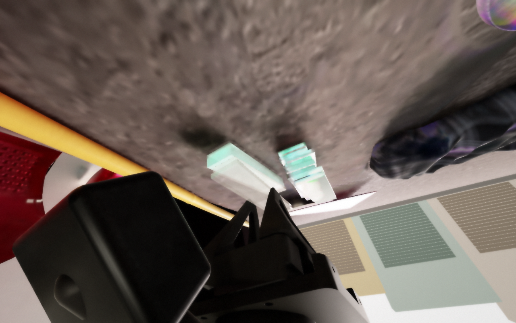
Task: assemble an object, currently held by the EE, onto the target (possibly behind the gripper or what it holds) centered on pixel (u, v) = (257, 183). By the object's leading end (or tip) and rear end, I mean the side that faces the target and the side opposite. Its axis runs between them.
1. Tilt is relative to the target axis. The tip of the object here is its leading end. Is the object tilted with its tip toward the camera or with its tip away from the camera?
It's tilted 12° with its tip away from the camera.
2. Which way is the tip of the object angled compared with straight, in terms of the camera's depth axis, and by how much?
Away from the camera, 12°
